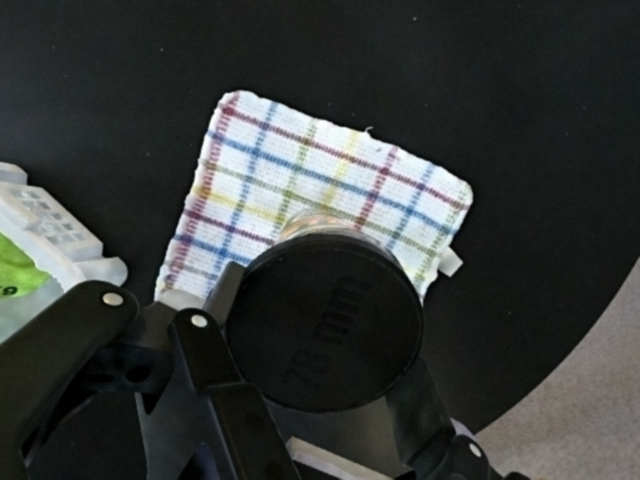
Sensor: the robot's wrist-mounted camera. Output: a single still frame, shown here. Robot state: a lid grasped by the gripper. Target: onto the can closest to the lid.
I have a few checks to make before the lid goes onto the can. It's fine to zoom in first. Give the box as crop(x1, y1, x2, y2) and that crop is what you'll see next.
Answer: crop(180, 160, 490, 470)
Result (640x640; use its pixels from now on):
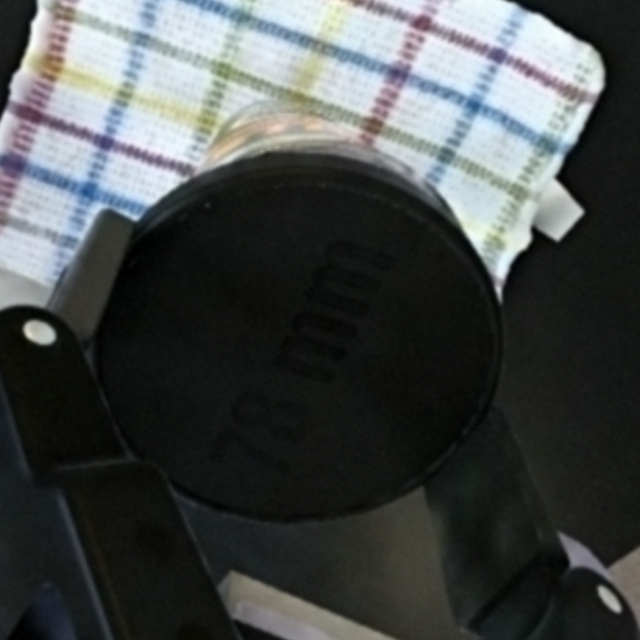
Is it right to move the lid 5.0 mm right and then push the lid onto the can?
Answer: Not yet. Swing the lid's tail end 4° right and 11° to the near side, pivoting on its leading end. Then make that move, and guide it straight on.
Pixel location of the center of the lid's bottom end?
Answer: [295, 338]
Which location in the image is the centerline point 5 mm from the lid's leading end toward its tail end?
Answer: [296, 353]
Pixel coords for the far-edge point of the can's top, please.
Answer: [345, 460]
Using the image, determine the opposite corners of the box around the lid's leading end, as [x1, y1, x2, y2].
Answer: [95, 152, 492, 492]
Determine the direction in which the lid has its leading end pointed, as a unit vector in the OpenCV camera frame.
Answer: [-0.03, -0.34, 0.94]
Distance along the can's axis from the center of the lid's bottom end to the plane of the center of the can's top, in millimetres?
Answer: 15.9 mm
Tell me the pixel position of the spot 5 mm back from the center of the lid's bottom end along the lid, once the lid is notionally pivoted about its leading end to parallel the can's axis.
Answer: [297, 348]
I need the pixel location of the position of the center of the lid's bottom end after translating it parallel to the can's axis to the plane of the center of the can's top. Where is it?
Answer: [291, 311]
